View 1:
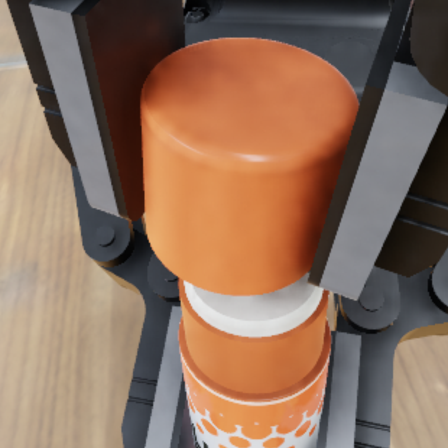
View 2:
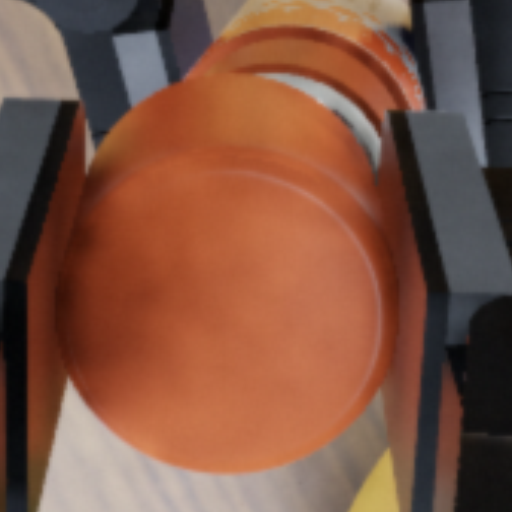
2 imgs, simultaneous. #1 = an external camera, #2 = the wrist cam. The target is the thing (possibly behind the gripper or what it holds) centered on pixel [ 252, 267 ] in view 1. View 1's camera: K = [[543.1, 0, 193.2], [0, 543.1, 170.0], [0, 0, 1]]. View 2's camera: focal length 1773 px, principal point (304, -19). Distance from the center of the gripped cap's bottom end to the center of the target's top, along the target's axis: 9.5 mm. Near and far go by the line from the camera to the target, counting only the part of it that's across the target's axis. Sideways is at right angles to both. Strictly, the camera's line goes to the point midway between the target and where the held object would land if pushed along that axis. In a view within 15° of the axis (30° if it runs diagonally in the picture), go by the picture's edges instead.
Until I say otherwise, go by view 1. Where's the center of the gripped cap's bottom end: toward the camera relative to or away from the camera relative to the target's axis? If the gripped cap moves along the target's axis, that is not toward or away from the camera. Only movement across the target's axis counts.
Away
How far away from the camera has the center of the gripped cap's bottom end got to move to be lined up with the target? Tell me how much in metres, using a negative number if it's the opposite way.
-0.001
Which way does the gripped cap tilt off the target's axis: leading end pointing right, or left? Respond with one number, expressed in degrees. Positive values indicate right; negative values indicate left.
-6
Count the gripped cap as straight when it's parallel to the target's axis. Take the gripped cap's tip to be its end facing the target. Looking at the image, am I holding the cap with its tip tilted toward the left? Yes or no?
Yes
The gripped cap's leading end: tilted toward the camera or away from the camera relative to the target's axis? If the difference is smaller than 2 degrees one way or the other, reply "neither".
Away
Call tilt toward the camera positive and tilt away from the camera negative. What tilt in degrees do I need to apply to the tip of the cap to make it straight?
+5°
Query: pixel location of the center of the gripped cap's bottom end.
(234, 221)
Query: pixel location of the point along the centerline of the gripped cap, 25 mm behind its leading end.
(250, 85)
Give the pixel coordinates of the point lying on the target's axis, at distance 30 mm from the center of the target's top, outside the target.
(248, 109)
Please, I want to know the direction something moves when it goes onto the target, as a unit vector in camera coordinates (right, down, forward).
[0.08, 0.79, 0.61]
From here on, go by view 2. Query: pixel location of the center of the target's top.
(271, 194)
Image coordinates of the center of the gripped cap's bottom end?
(230, 218)
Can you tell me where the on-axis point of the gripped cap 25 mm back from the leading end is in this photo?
(228, 322)
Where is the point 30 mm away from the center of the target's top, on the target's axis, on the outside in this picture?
(226, 290)
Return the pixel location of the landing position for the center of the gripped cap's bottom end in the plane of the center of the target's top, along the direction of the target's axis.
(244, 191)
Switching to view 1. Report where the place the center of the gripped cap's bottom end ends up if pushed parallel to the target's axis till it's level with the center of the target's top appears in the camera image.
(236, 263)
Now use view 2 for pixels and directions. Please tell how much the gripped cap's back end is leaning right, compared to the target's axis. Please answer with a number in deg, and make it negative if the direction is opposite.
8
